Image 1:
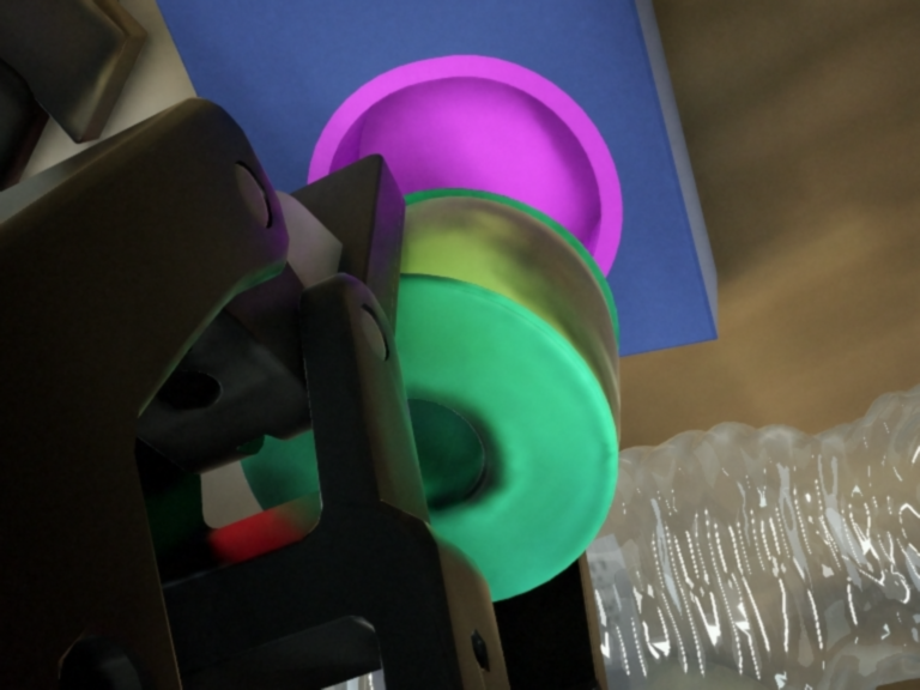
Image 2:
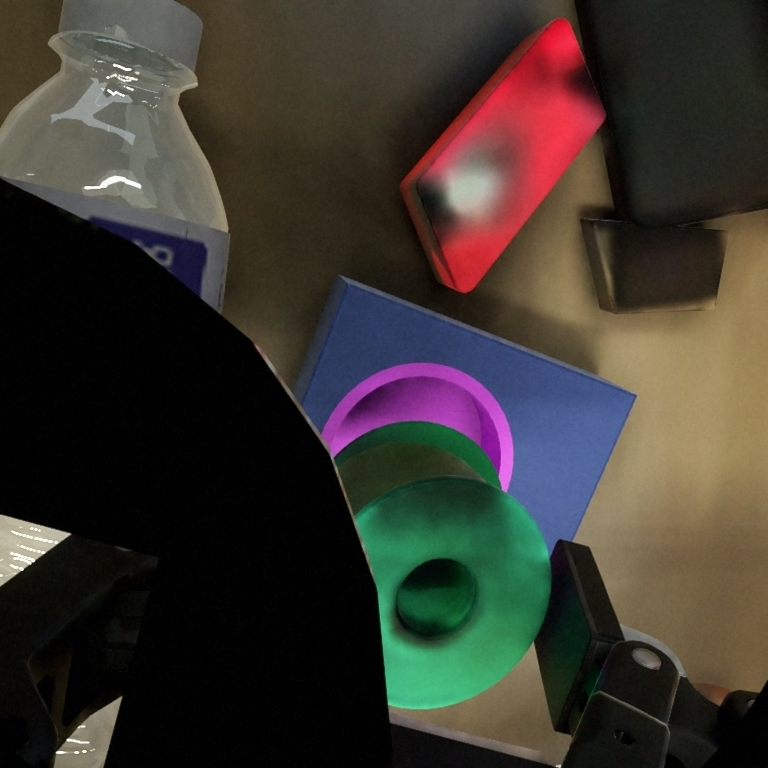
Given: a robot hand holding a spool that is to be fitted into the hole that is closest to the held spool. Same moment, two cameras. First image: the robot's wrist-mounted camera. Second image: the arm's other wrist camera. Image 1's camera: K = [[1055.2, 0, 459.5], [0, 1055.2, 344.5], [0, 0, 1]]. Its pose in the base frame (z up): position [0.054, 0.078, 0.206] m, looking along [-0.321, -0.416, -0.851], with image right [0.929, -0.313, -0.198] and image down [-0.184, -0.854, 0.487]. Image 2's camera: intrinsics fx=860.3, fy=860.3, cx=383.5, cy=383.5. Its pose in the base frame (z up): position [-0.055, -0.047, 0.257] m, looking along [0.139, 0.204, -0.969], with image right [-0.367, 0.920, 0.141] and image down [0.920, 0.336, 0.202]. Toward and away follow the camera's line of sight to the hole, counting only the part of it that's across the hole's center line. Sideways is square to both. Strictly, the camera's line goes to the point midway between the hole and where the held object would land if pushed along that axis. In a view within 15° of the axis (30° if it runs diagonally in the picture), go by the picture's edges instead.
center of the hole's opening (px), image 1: [460, 211]
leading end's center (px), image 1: [457, 335]
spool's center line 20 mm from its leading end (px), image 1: [434, 397]
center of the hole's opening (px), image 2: [414, 465]
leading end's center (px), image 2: [405, 519]
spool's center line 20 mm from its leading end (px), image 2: [423, 558]
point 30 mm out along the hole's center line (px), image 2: [436, 501]
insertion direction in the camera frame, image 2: [-0.14, -0.20, 0.97]
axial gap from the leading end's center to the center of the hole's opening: 36.3 mm
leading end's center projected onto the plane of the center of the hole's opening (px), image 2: [384, 473]
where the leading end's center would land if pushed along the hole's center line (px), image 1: [497, 241]
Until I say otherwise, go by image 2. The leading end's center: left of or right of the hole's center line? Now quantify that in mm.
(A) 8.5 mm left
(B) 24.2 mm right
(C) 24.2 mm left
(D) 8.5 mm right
A
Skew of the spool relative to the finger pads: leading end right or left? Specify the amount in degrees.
11° left
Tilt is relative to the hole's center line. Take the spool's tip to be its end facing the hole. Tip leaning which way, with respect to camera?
Toward the camera.
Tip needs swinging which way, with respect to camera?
Away from the camera.
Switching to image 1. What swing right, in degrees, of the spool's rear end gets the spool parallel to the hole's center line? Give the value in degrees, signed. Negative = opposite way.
-1
